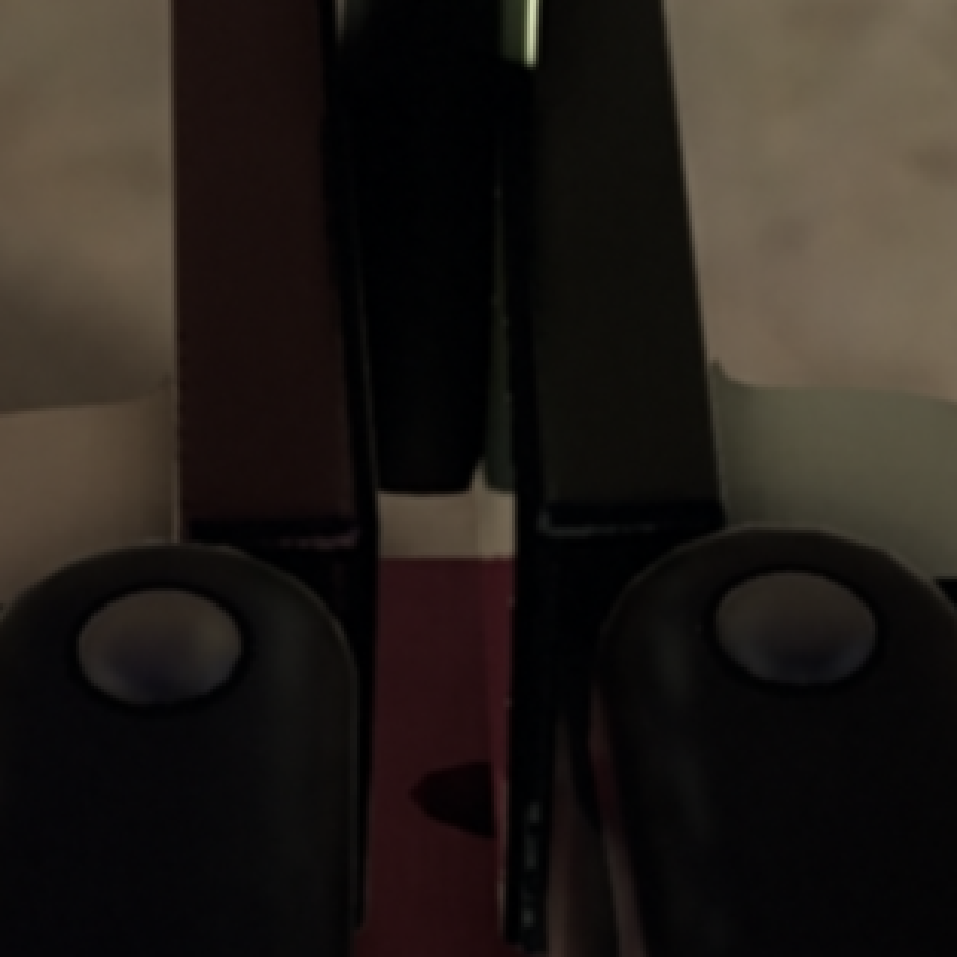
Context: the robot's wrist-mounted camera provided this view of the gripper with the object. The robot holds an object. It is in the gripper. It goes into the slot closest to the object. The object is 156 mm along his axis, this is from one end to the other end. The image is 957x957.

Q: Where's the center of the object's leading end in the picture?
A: (417, 487)

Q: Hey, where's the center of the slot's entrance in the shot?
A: (546, 803)

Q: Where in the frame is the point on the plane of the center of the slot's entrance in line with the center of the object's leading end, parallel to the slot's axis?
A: (401, 833)

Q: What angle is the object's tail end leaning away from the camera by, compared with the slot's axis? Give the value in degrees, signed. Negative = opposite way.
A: -6

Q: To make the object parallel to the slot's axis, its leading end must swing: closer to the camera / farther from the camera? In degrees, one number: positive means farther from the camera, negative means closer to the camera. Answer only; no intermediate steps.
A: -6

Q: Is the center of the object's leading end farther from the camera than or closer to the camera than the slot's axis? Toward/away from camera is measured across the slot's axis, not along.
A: closer

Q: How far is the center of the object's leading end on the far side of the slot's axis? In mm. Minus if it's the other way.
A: -3

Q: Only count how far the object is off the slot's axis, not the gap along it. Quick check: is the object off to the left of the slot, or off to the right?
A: It's off to the left.

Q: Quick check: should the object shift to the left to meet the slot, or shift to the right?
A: It should shift to the right.
